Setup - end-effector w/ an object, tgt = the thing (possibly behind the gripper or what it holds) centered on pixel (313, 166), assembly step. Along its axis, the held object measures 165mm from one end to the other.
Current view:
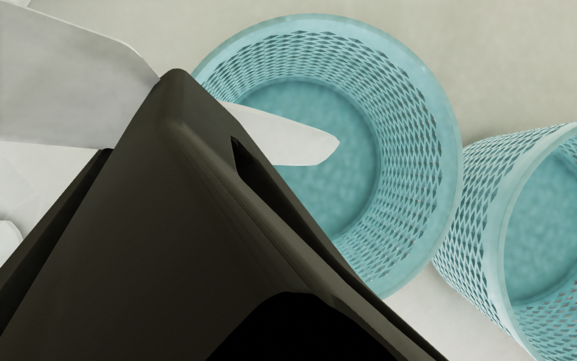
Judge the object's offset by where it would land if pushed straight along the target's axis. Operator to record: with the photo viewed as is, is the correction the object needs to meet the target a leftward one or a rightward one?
Leftward
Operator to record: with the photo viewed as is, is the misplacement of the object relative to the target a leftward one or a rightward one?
Rightward
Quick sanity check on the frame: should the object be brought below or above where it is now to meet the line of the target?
Below
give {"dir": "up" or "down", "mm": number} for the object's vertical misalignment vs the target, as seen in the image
{"dir": "up", "mm": 4.5}
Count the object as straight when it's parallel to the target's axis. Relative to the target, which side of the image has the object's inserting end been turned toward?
Right
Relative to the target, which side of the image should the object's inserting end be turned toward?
Left
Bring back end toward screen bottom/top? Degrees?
Toward screen bottom, 3°
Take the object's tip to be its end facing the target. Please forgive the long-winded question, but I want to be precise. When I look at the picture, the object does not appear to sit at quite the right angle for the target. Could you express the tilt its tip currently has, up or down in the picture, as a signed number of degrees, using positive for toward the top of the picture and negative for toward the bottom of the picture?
-3°
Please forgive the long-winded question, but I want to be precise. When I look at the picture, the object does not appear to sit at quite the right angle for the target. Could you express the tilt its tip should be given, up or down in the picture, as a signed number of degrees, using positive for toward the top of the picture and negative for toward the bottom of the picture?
+3°
